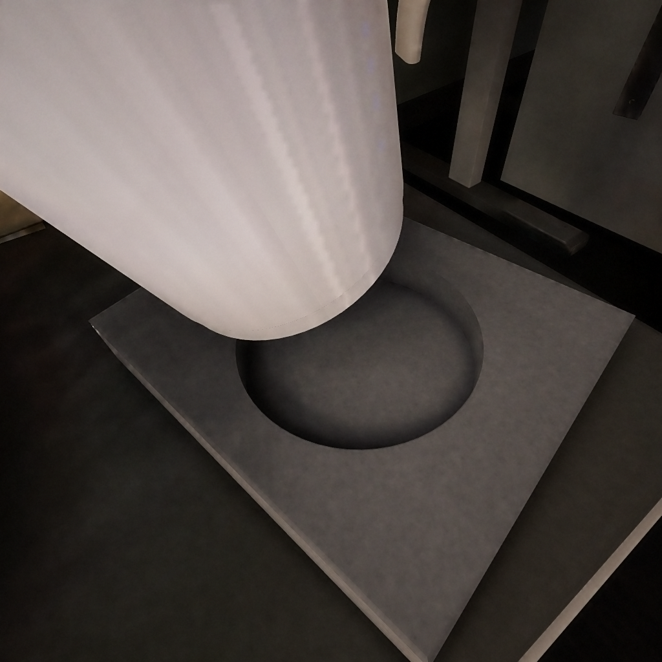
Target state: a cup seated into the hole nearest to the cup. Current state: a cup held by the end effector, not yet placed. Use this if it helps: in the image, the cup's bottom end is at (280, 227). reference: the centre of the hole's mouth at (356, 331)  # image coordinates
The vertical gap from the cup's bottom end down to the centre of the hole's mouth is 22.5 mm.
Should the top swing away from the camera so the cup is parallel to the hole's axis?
Yes

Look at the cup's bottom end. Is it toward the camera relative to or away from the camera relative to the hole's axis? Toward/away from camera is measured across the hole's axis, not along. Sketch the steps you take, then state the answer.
Lower end at (280, 227), hole at (356, 331)
Gap along the axis ≈ 22.5 mm
Pushed straight in, it lands at (292, 289)
Its miss has a component of 48.9 px away from the camera
Scale that way ≈ 2.55 px/mm
Offset = 48.9 / 2.55 = 19.2 mm
Final answer: Away
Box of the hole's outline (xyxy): [236, 251, 483, 449]
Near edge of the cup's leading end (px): (295, 335)
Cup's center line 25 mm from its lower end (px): (233, 150)
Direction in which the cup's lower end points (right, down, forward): [0.28, 0.42, 0.86]
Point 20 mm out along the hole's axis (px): (354, 277)
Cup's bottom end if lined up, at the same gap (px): (354, 269)
